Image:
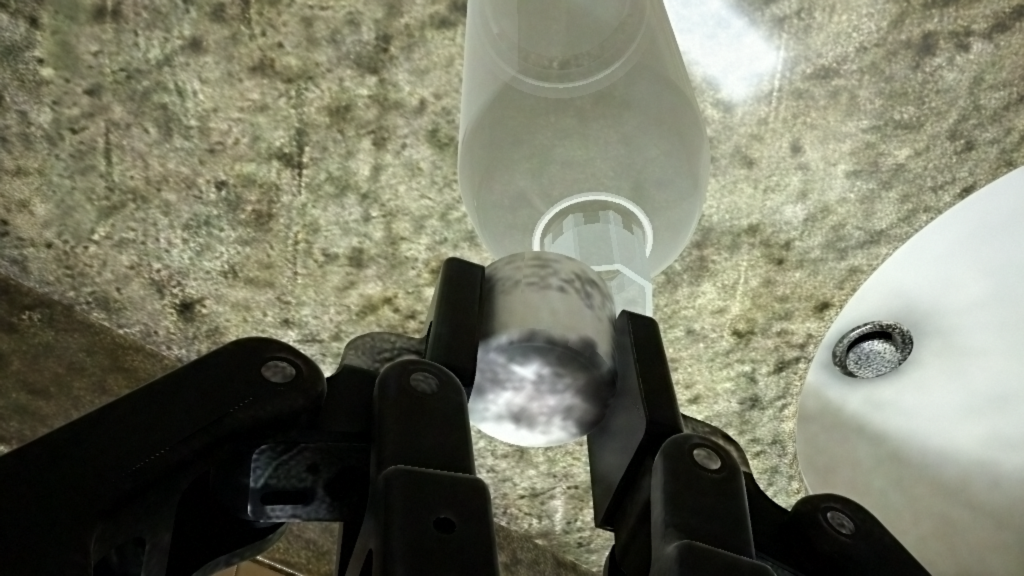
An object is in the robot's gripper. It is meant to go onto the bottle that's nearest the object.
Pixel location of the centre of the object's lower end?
[539, 312]
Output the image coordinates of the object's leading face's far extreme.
[546, 368]
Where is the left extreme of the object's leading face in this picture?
[464, 315]
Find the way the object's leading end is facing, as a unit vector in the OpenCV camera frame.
[0.07, -0.61, 0.79]
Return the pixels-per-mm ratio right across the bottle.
4.8
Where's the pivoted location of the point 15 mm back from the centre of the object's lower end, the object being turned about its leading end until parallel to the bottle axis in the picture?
[542, 369]
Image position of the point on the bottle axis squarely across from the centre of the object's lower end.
[607, 360]
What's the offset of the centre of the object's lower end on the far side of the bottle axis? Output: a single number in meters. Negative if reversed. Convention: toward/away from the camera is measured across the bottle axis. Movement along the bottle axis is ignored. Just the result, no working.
-0.014
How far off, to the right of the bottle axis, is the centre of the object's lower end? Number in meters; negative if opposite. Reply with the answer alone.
-0.012
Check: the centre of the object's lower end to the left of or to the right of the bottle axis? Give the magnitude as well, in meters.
0.012 m left
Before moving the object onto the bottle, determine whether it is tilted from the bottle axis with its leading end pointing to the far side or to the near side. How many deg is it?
2.5° to the far side
